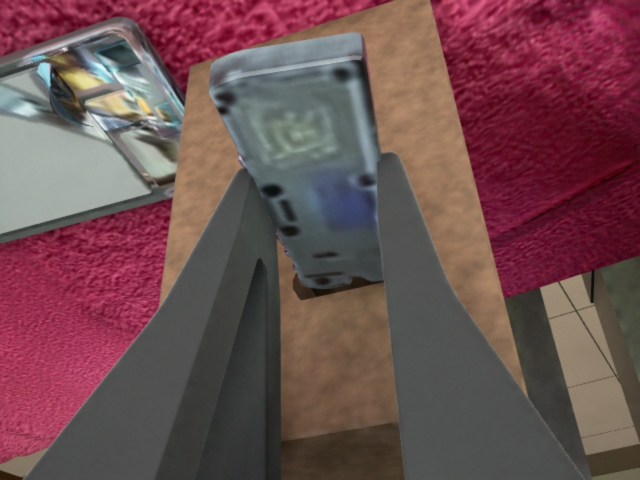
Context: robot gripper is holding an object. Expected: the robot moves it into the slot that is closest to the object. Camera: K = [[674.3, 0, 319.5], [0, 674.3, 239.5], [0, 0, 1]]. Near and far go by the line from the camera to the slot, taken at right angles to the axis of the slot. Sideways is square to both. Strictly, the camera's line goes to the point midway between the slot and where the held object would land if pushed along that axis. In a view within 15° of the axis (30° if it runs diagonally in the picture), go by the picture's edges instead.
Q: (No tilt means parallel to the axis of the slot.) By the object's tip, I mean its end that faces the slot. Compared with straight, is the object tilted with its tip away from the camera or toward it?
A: It's tilted with its tip away from the camera.

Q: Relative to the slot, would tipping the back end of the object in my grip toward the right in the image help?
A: No

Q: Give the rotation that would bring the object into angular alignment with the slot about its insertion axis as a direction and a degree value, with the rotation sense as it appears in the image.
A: anticlockwise 3 deg

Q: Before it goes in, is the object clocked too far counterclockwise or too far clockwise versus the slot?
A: clockwise

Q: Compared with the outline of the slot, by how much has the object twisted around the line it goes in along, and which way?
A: Clockwise, 3°.

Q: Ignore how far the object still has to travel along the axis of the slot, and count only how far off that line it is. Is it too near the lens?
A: Yes

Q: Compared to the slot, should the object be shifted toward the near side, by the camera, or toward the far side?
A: Toward the far side, 2.0 mm.

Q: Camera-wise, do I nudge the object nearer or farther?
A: farther
